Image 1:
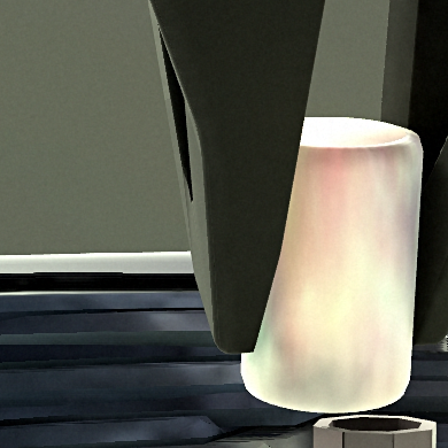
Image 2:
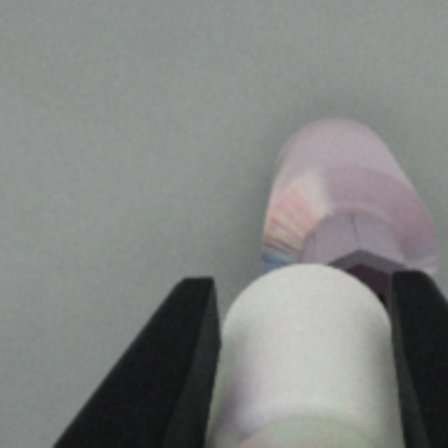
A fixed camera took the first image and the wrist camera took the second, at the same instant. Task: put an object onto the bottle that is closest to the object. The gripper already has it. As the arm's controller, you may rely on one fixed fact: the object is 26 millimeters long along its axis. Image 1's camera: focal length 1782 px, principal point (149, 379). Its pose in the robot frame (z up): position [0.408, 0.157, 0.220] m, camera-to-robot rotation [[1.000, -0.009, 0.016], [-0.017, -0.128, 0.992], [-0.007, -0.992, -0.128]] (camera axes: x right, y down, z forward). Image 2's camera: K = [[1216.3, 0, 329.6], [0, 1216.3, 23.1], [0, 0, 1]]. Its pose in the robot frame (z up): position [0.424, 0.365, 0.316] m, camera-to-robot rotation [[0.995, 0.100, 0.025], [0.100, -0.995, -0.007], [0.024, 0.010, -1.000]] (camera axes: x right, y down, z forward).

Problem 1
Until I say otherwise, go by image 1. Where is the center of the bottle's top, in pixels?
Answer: (375, 424)

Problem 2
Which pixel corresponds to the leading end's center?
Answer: (324, 387)

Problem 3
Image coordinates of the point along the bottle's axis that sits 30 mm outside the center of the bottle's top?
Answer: (378, 125)

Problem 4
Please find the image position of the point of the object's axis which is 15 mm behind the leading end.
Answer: (330, 242)

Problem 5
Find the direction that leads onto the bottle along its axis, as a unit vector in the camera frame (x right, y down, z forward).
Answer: [0.01, 0.99, 0.13]

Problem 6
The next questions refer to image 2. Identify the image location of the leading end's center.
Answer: (307, 338)

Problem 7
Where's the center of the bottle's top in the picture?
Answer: (362, 311)

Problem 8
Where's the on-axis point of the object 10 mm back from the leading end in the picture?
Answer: (306, 390)

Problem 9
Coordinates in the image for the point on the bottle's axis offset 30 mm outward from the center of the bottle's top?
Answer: (382, 407)

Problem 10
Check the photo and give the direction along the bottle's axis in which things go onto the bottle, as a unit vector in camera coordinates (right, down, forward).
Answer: [-0.02, -0.01, 1.00]

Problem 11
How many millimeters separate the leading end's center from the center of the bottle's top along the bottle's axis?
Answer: 4.1 mm

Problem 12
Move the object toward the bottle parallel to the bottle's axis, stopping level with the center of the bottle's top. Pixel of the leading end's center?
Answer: (307, 327)

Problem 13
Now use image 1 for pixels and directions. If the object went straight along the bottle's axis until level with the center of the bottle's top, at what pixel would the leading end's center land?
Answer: (324, 427)

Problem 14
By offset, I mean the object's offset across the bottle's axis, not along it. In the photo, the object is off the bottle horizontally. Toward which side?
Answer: The left side

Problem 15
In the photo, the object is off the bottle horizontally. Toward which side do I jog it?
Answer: The right side

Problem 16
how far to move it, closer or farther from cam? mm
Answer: farther, 2.8 mm

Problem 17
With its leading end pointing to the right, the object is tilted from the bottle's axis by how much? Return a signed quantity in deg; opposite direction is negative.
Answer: -2

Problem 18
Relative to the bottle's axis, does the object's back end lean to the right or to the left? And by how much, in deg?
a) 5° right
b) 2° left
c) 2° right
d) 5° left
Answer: c

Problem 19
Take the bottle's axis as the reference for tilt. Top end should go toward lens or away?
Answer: away

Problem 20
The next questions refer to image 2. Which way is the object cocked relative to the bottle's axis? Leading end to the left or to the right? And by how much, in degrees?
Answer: 1° right
